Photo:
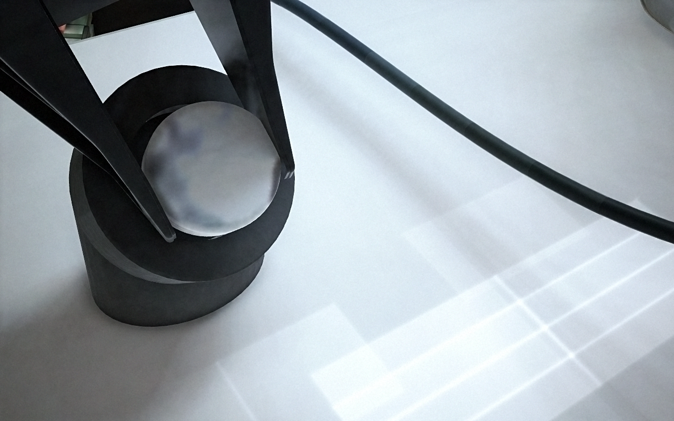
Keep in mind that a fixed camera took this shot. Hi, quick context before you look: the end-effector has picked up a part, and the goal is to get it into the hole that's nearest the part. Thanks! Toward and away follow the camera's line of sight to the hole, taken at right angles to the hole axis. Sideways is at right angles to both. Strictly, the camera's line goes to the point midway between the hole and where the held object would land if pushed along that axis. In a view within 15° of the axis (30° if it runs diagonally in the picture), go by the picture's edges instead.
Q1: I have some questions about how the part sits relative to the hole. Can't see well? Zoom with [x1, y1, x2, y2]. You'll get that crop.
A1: [80, 40, 350, 310]
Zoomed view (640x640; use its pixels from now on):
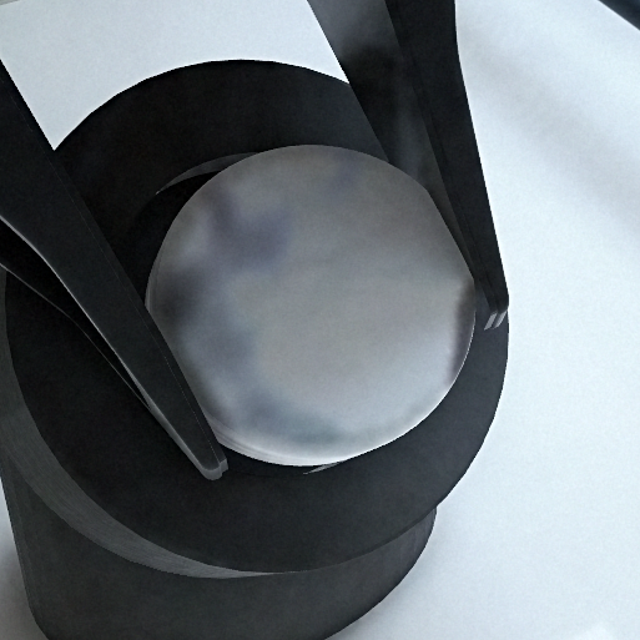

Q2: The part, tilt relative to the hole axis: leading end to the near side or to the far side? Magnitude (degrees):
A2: 11.2 degrees to the far side

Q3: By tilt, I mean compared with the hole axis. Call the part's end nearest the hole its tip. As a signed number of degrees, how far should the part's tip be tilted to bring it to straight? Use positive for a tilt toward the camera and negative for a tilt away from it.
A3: +11.2°

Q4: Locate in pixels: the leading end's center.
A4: (301, 316)

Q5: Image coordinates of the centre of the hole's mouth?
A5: (275, 312)

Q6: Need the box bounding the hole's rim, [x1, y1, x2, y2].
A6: [107, 152, 428, 475]

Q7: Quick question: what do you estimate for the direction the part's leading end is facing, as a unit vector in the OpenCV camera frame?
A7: [-0.29, 0.07, 0.95]

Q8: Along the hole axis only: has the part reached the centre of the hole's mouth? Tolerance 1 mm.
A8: no

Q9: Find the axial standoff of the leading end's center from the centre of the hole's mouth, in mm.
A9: 9

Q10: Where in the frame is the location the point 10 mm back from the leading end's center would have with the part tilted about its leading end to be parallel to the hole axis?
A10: (326, 304)

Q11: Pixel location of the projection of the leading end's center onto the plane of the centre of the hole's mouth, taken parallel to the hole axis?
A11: (281, 326)
